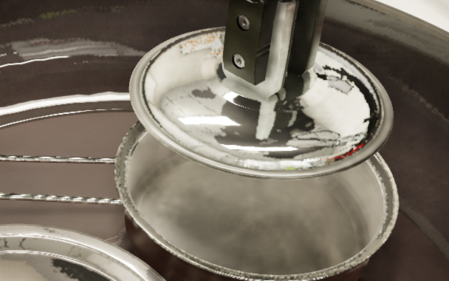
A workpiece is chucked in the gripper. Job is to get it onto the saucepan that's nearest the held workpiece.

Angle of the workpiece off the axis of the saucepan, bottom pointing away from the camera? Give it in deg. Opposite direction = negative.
-1.1
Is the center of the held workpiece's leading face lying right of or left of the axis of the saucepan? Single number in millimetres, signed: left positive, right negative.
4
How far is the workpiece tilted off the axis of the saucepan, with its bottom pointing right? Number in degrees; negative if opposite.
1.8
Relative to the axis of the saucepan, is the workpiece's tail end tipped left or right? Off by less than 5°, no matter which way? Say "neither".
neither
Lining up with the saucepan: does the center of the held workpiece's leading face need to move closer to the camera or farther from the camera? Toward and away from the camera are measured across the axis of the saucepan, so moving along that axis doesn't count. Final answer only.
Closer
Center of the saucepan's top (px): [257, 174]
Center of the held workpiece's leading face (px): [261, 99]
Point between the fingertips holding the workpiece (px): [266, 71]
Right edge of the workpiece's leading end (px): [392, 120]
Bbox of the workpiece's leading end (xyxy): [129, 31, 392, 184]
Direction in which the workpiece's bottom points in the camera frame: [-0.10, 0.80, 0.59]
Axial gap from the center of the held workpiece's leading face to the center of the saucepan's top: 13 mm
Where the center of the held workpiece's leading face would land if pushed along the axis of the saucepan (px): [256, 128]
